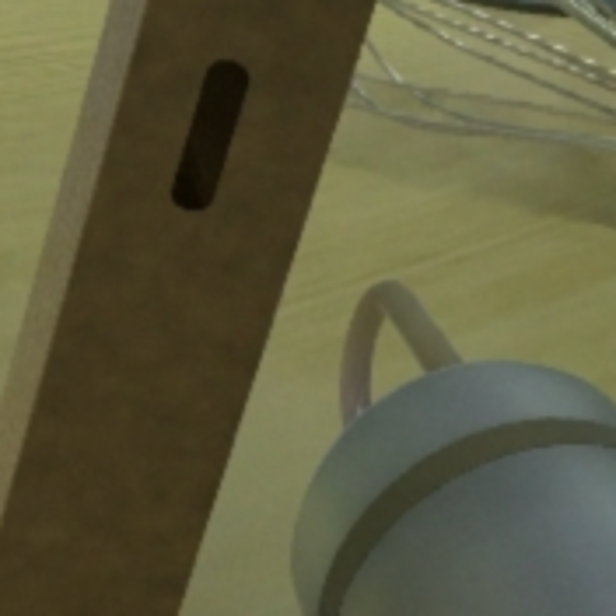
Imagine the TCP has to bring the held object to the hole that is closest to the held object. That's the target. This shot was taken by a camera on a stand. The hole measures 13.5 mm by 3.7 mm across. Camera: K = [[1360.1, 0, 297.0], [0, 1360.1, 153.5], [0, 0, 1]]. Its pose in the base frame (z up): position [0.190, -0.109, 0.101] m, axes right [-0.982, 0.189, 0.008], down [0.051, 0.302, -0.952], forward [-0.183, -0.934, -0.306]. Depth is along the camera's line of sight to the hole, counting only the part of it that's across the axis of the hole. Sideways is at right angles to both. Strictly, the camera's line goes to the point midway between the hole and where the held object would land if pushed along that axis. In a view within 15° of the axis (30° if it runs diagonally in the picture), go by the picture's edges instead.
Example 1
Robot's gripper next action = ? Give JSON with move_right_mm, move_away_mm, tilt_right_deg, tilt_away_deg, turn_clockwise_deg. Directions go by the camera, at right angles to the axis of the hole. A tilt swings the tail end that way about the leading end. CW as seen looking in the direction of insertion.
{"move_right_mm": -3.2, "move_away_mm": -6.6, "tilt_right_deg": -1, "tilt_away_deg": -3, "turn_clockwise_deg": 6}

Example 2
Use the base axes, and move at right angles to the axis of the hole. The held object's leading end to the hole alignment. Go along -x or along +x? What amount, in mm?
6 mm +x

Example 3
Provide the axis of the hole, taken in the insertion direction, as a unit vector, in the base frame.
[0.00, -1.00, 0.00]

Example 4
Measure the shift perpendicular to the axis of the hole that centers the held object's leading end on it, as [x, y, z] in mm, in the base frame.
[5.7, 0.0, 4.6]

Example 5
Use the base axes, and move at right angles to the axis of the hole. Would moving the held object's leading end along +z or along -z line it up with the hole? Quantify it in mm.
5 mm +z
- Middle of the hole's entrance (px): (209, 136)
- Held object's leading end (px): (356, 332)
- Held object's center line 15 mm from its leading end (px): (429, 455)
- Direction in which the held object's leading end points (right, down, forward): [-0.23, -0.33, 0.92]
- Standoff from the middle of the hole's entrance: 30 mm
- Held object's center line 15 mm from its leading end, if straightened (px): (419, 449)
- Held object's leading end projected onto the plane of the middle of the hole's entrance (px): (276, 185)
